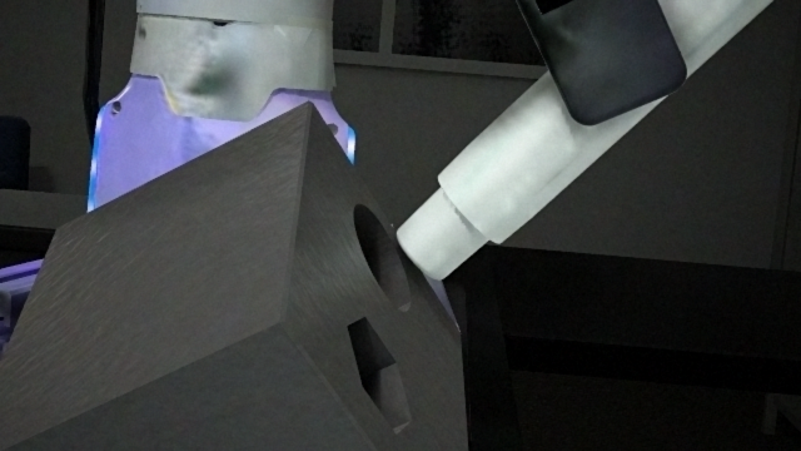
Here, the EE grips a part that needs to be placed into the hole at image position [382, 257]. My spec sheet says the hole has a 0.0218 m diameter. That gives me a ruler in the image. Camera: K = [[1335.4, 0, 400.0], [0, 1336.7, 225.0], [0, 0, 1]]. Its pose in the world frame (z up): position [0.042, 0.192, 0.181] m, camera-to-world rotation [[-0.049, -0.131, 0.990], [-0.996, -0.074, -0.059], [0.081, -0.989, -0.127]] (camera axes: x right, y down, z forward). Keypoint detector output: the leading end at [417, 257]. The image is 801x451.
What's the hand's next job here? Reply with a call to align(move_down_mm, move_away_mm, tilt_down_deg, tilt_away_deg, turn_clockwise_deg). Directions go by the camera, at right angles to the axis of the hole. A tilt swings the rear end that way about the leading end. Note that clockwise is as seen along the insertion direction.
align(-2.8, -15.1, 17, 0, 0)
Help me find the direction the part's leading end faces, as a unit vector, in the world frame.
[0.18, 0.65, -0.74]
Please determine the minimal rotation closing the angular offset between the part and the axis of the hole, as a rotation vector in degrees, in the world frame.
[17, -5, 0]
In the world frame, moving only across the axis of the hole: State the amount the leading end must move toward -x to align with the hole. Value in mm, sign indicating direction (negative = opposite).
14
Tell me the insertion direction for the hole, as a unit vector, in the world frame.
[0.23, 0.83, -0.51]
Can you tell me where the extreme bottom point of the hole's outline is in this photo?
[407, 310]
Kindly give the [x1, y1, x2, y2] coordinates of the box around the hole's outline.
[353, 203, 410, 311]
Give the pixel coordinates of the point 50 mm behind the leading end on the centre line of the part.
[608, 81]
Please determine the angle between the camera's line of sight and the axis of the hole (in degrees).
74.5°
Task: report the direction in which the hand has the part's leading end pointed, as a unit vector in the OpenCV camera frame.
[-0.71, 0.66, 0.23]
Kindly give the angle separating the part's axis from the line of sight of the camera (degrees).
76.2°
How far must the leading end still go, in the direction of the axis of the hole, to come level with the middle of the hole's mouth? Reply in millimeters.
2 mm
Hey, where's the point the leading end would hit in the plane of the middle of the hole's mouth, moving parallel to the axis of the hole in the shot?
[407, 261]
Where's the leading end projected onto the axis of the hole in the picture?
[393, 252]
